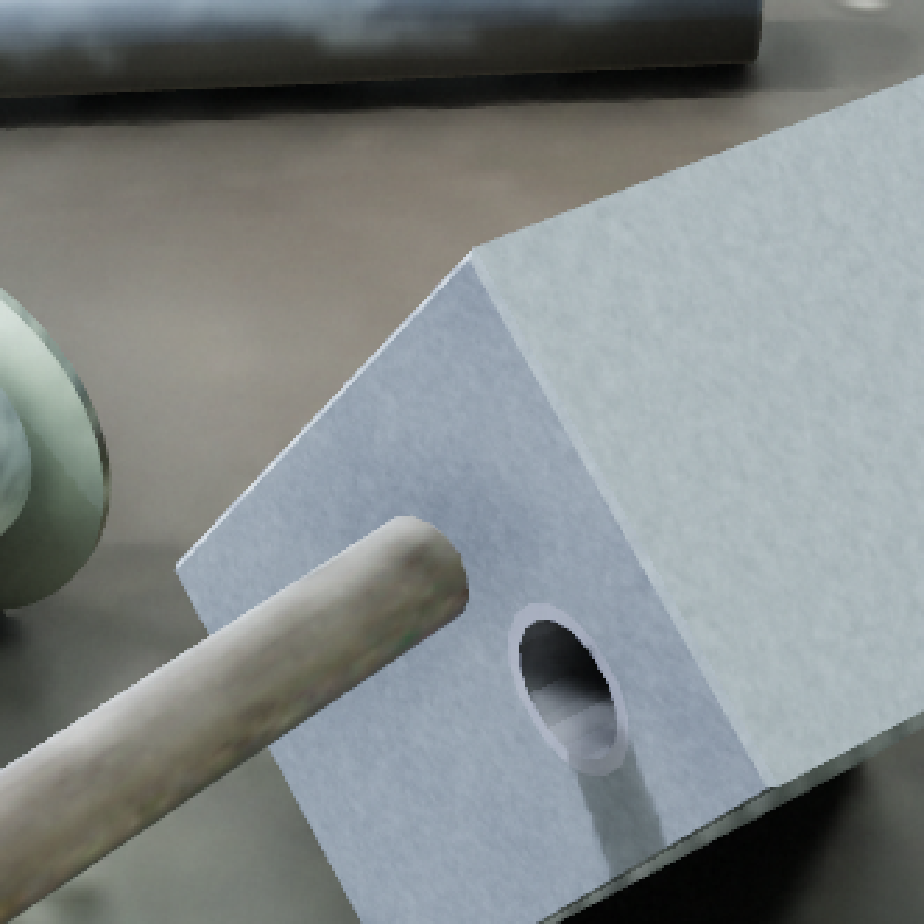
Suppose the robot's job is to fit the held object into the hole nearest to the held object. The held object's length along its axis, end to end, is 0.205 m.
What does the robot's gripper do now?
Swing the held object's rear end 9° up in the image and 7° away from the camera, pivoting on its leading end. Shift the held object 11 mm down in the image and 4 mm away from the camera. Then slide it straight in.
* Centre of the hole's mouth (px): (567, 689)
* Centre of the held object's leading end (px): (432, 563)
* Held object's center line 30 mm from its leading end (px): (79, 807)
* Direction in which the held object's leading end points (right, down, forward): [0.69, -0.43, 0.58]
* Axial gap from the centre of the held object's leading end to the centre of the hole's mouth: 7 mm
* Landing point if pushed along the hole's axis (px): (525, 522)
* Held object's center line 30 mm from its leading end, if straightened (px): (17, 747)
